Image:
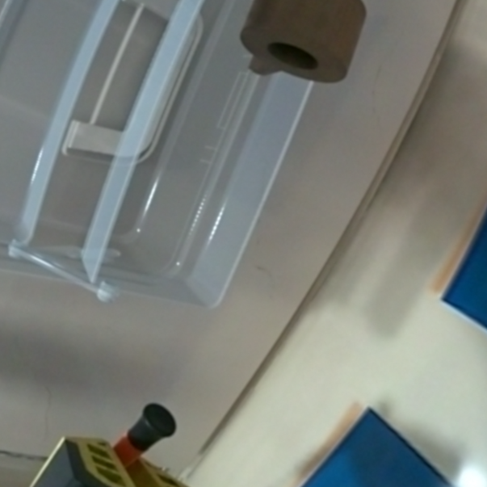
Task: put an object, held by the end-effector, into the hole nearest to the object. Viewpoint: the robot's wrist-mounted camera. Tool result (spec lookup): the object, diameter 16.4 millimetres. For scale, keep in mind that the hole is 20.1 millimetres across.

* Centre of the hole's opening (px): (292, 56)
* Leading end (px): (161, 418)
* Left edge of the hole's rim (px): (266, 46)
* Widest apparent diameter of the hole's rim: 55 px
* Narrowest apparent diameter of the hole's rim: 20 px
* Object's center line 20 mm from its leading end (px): (134, 443)
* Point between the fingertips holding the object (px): (113, 451)
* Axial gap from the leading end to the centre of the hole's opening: 149.5 mm
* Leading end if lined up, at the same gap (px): (158, 394)
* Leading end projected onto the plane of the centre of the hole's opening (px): (312, 46)
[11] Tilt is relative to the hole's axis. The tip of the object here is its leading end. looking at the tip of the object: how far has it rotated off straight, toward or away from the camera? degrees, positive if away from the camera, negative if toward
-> -5°
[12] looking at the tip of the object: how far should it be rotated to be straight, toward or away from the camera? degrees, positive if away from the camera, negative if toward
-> +5°
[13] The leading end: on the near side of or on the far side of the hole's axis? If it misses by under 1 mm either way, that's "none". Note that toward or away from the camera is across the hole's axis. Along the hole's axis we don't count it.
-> Near side
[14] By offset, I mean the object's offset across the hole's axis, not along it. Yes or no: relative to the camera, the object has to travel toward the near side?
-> No
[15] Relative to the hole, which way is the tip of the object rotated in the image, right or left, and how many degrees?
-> Right, 18 degrees
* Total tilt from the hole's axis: 19 degrees
